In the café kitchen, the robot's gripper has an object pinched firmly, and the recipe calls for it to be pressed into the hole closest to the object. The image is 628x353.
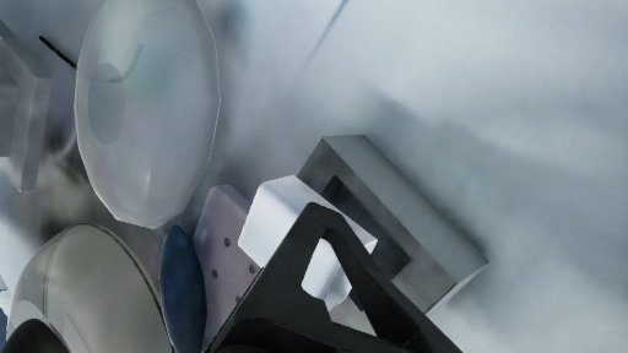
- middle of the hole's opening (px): (348, 242)
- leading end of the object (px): (320, 235)
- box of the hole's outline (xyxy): [295, 173, 412, 312]
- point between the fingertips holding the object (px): (301, 239)
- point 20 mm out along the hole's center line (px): (317, 252)
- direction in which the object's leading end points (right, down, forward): [0.60, -0.17, 0.78]
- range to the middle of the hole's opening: 19.3 cm
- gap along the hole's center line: 4 mm
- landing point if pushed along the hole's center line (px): (326, 233)
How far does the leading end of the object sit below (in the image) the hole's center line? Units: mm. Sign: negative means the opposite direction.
-6
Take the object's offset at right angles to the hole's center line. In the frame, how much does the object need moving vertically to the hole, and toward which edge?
6 mm, toward the bottom edge
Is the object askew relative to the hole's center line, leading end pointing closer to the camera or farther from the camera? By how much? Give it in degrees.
farther, 1°
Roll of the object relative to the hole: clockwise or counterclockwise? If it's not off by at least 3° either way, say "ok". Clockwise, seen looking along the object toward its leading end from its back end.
counterclockwise
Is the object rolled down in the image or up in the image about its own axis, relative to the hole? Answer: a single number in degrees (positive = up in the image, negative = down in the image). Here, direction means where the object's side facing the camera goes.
+10
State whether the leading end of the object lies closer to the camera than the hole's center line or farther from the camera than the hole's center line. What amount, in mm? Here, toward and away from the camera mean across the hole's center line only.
farther, 10 mm
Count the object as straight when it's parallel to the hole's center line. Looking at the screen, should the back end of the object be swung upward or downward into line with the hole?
upward
